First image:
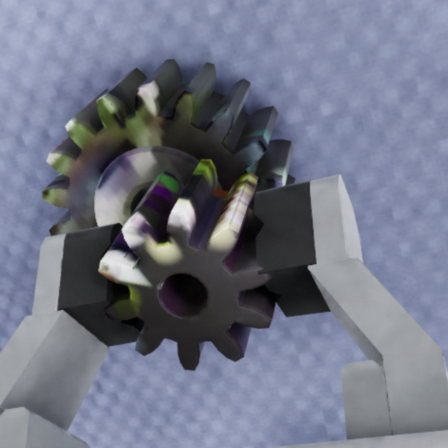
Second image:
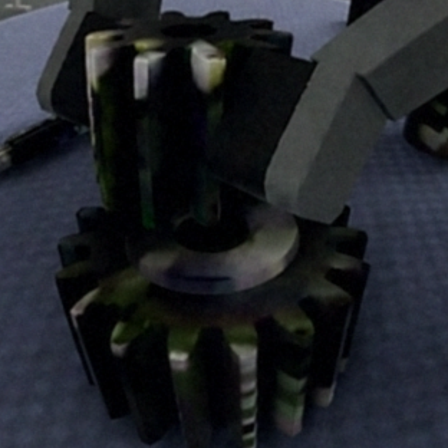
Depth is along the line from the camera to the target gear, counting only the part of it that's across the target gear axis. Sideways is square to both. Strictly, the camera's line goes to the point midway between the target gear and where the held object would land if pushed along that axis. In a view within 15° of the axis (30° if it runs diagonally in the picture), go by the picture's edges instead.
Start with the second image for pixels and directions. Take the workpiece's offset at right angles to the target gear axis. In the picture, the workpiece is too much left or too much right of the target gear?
Too much left

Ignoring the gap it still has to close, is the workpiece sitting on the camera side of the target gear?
No

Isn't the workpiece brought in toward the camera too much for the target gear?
No

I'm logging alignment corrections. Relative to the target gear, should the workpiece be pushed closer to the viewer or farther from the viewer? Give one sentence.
It should be pushed closer to the viewer.
